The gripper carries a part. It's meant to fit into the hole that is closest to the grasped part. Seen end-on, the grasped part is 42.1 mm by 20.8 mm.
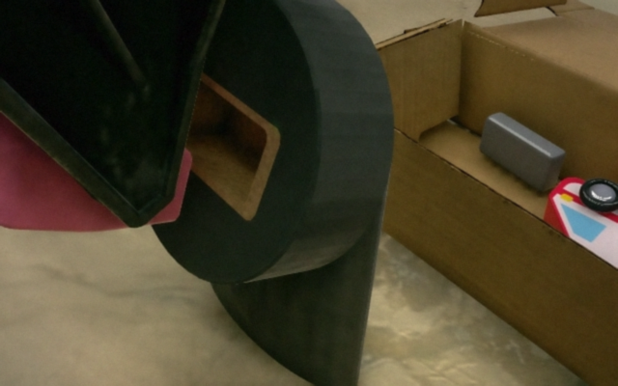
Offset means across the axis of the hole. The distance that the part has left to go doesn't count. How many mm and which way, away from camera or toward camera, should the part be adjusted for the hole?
13.5 mm toward the camera.
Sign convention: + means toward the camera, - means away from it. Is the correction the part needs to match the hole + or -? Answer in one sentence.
The correction is +.
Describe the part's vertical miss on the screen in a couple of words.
Too far down
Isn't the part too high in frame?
No
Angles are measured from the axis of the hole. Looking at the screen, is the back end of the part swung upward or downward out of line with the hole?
downward
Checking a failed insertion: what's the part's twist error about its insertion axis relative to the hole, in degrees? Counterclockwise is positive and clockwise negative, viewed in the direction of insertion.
2°
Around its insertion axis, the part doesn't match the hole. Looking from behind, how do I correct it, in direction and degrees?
Clockwise by 2°
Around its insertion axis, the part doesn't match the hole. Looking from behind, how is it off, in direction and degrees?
Counter-clockwise by 2°
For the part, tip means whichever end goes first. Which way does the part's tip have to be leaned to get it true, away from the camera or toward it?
Away
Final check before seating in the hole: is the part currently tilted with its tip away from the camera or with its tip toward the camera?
It is tilted with its tip 2° toward the camera.
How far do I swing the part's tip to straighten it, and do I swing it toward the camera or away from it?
2°, away from the camera
